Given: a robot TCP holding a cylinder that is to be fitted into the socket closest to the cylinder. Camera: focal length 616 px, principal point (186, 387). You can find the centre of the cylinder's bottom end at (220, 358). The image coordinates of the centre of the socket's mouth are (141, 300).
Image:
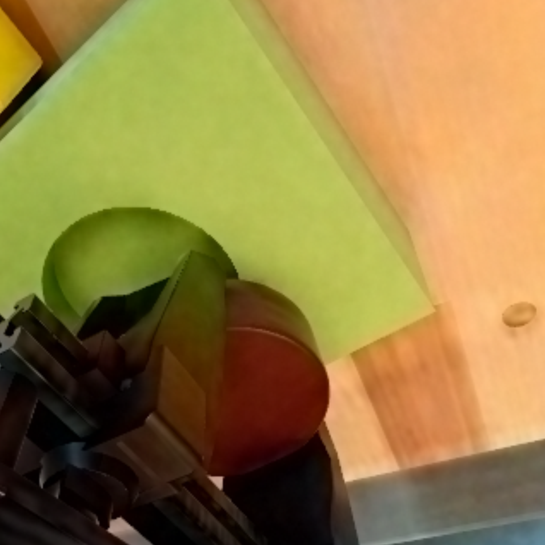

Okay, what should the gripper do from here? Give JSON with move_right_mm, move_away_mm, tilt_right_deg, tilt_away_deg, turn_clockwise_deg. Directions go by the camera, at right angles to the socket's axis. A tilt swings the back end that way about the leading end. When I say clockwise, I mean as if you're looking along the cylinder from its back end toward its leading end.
{"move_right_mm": -18.4, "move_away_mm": -10.1, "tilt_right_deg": -8, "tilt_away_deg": 4, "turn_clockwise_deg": 0}
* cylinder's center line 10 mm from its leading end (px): (224, 388)
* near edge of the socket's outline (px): (150, 208)
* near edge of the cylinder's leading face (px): (236, 276)
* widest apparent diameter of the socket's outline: 204 px
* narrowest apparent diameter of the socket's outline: 164 px
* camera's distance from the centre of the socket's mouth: 13.0 cm
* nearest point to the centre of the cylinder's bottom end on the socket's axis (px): (139, 308)
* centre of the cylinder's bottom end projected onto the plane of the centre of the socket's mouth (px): (220, 350)
